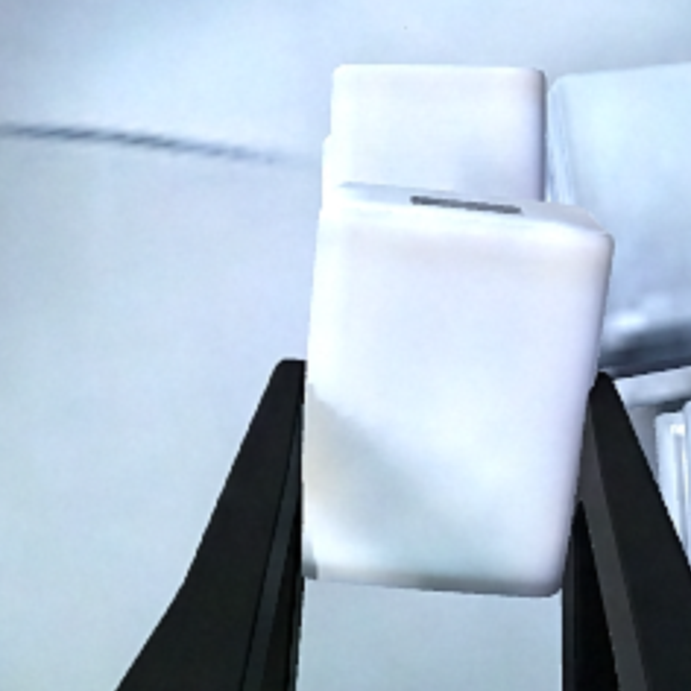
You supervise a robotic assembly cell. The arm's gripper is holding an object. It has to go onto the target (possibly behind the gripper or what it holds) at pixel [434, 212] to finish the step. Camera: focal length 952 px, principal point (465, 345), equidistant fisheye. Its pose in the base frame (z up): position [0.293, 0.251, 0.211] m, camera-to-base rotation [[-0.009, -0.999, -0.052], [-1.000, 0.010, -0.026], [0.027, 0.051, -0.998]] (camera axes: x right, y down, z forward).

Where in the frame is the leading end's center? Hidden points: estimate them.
(443, 356)
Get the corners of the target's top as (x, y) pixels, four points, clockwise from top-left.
(330, 67), (536, 66), (540, 362), (330, 364)
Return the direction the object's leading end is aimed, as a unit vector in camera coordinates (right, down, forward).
[-0.04, -0.32, 0.95]
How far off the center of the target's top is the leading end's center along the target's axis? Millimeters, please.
Unclear from nearly end-on: probably 5 to 20 mm. A look from the side would help.
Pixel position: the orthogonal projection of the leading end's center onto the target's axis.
(433, 204)
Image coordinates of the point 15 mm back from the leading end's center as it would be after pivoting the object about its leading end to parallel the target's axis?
(444, 364)
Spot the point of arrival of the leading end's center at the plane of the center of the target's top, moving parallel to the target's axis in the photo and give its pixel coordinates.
(443, 351)
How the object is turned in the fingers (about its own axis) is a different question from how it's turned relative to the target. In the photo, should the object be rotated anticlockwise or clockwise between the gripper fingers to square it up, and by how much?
It should be rotated 3° anticlockwise between the fingers.
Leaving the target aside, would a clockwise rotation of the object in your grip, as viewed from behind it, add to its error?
Yes
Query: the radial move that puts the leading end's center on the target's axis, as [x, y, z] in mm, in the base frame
[20.7, 1.2, 0.0]
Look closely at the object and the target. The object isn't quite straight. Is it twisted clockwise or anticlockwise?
clockwise
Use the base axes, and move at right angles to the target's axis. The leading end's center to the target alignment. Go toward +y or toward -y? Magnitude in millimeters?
1 mm +y
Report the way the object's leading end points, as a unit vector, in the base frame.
[0.27, 0.02, -0.96]
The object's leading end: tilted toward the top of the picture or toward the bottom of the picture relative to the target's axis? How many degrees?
16° up
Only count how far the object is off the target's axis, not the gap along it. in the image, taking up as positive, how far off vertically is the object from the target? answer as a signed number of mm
-21 mm
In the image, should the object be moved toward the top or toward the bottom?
Top
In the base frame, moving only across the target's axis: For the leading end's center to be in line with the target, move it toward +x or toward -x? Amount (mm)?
21 mm +x
